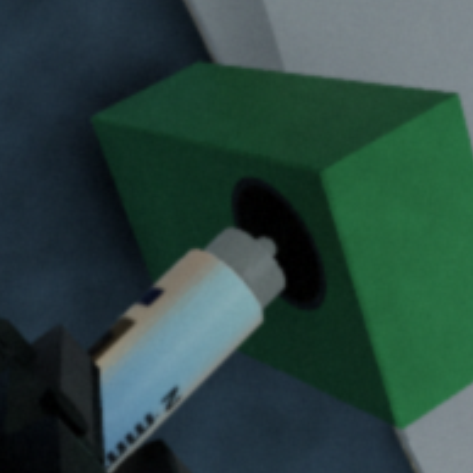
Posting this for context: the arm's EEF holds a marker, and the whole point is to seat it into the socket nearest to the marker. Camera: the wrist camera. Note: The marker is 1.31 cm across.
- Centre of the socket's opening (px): (277, 244)
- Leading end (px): (272, 241)
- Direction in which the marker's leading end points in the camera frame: [0.70, -0.67, 0.25]
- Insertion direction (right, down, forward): [0.83, -0.48, 0.30]
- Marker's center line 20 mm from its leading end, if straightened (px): (147, 314)
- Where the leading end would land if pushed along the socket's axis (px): (296, 227)
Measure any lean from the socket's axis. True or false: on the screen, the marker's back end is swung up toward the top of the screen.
False
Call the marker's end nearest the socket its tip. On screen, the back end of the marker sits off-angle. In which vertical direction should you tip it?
Up
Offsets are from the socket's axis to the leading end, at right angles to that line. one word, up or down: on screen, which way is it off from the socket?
up
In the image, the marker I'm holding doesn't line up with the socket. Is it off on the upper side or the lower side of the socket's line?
upper
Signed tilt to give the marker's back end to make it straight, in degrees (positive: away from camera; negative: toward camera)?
-3°
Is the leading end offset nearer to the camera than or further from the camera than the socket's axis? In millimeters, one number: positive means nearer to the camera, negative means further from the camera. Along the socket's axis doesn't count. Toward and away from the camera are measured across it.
7.6
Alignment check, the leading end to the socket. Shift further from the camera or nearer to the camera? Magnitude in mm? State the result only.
7.6 mm further
